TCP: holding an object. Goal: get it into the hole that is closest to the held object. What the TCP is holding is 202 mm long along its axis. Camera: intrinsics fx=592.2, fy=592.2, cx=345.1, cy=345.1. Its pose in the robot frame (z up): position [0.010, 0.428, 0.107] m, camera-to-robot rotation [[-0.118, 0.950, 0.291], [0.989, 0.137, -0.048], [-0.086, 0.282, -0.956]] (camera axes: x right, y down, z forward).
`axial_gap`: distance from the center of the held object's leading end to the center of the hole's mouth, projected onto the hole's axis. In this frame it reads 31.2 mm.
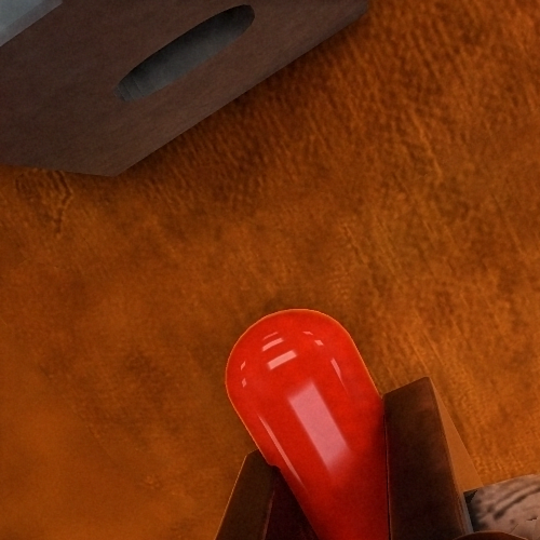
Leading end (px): x=264, y=318
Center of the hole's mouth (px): x=185, y=55
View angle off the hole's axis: 72.4°
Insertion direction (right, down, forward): [-0.51, -0.84, -0.20]
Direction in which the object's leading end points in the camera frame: [-0.45, -0.87, -0.21]
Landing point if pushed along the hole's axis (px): x=123, y=97
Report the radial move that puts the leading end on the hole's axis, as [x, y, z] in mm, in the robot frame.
[-5.5, 7.1, -0.6]
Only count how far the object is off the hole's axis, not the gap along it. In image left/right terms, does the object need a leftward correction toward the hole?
No
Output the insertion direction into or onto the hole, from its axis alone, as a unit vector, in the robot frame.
[-0.79, -0.61, 0.00]
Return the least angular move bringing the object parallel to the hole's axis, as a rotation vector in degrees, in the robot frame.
[0, 0, 4]
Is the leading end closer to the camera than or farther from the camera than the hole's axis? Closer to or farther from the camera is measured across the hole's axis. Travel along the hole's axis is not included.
Farther
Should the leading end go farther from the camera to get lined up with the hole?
No
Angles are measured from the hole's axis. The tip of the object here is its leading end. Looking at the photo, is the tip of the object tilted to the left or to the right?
To the right.
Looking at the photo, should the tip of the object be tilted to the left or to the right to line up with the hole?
To the left.
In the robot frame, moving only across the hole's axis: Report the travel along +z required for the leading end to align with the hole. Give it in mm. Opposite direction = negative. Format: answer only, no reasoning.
-0.6
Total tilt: 4.1°
